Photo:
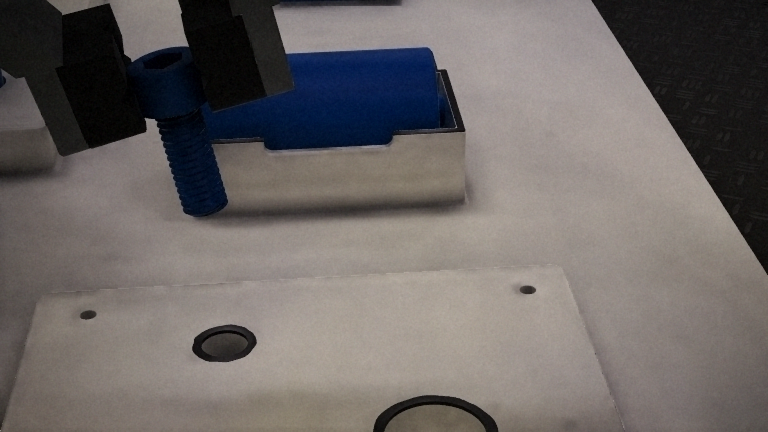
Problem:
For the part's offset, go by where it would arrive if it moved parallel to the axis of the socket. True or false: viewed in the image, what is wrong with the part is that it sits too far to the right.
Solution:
False
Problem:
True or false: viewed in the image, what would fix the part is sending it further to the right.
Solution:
True
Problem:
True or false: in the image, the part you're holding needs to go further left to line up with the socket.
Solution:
False
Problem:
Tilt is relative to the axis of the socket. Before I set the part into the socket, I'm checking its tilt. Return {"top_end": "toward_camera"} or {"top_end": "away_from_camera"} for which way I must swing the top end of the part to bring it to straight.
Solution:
{"top_end": "toward_camera"}
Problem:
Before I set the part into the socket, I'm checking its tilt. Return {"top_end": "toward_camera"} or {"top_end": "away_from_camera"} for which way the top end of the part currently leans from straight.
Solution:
{"top_end": "away_from_camera"}
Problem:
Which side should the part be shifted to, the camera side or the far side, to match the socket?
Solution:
The far side, 8.7 mm.
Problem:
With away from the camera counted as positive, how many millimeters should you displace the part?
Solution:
8.7 mm
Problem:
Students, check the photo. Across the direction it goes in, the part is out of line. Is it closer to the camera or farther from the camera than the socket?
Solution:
Closer
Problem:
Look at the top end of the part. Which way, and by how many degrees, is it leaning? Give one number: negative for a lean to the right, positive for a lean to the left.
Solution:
+10°
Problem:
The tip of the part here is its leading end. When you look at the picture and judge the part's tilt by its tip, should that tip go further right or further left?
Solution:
The tip should go further left.
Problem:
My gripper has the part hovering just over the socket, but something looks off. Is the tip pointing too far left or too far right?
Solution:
Too far right.
